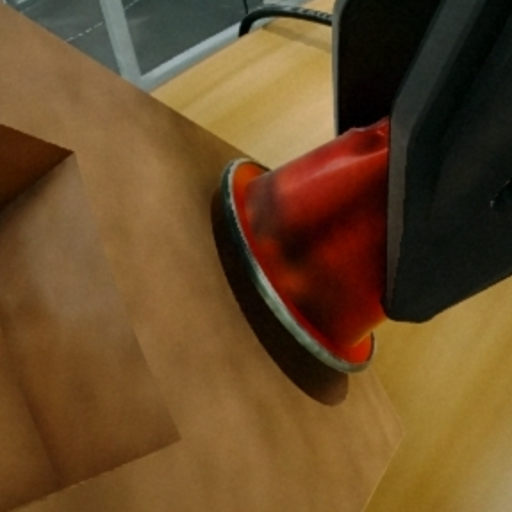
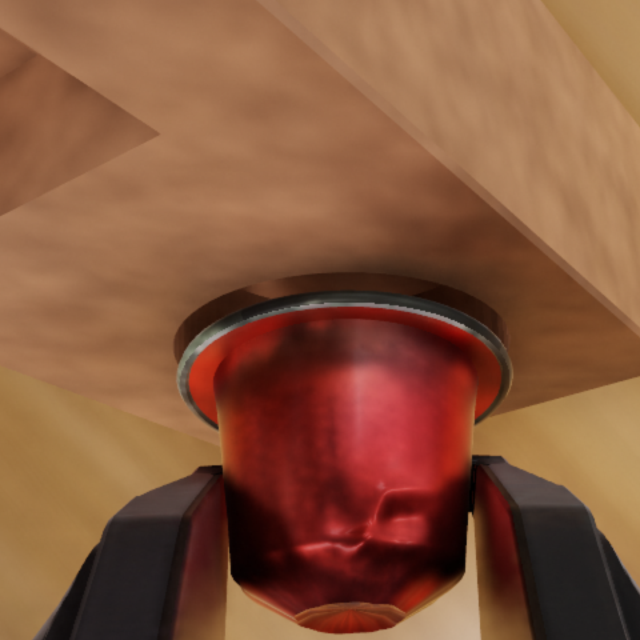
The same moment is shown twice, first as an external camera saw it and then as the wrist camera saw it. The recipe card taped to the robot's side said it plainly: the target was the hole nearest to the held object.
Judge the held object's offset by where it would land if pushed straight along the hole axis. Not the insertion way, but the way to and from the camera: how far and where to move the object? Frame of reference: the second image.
3.3 mm farther from the camera
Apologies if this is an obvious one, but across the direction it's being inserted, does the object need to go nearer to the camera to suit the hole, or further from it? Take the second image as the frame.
further
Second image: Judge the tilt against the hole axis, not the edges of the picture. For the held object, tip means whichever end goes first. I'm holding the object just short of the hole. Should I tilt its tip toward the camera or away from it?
Toward the camera.
